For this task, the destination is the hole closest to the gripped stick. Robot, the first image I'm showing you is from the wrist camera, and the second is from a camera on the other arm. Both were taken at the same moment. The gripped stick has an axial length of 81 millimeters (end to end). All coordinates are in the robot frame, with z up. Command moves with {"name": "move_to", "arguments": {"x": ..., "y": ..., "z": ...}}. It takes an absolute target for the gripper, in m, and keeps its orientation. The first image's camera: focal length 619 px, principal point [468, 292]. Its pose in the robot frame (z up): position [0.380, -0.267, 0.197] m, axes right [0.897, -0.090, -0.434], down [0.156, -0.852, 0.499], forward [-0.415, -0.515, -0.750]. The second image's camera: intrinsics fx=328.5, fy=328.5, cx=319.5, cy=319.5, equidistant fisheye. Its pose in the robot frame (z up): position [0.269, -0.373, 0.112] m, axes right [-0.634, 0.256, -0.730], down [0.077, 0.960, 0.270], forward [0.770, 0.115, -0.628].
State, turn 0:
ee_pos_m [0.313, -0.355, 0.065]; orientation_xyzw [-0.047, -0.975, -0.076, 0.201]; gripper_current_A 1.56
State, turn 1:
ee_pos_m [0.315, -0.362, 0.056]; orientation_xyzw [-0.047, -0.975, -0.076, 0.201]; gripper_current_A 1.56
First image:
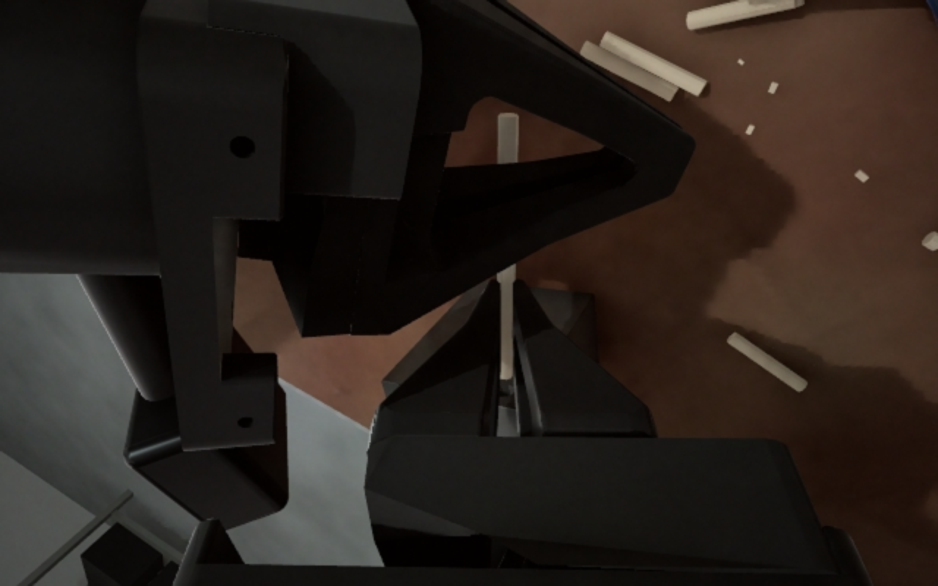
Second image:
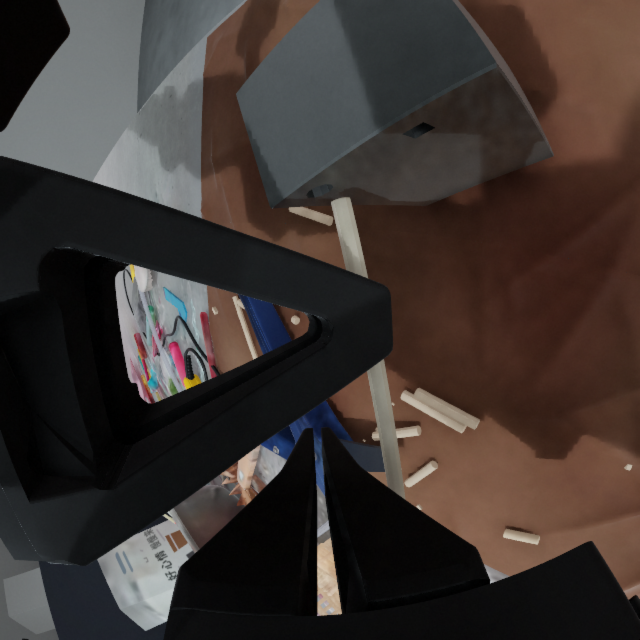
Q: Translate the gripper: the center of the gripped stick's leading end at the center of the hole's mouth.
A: {"name": "move_to", "arguments": {"x": 0.316, "y": -0.364, "z": 0.060}}
